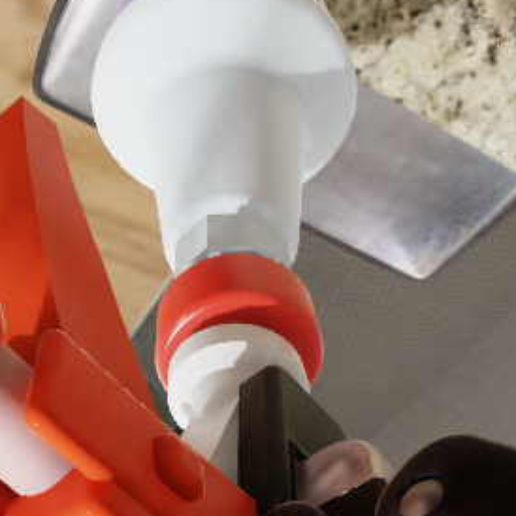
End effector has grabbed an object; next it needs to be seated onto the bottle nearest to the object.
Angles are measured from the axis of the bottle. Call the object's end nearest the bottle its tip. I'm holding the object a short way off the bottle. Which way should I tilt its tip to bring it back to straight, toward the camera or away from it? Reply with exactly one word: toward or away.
toward
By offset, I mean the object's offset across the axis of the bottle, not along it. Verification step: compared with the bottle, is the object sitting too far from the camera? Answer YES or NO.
NO
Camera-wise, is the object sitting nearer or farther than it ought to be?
nearer
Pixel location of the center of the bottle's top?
[233, 290]
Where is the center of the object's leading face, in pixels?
[235, 321]
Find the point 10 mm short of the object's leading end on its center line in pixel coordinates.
[239, 350]
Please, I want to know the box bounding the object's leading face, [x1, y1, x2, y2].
[156, 253, 313, 382]
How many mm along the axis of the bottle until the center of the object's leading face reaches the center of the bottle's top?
11.7 mm
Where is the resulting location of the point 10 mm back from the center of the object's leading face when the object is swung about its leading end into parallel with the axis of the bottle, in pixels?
[237, 357]
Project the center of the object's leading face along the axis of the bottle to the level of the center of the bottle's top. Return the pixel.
[233, 283]
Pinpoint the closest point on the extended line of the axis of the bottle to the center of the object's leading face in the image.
[235, 327]
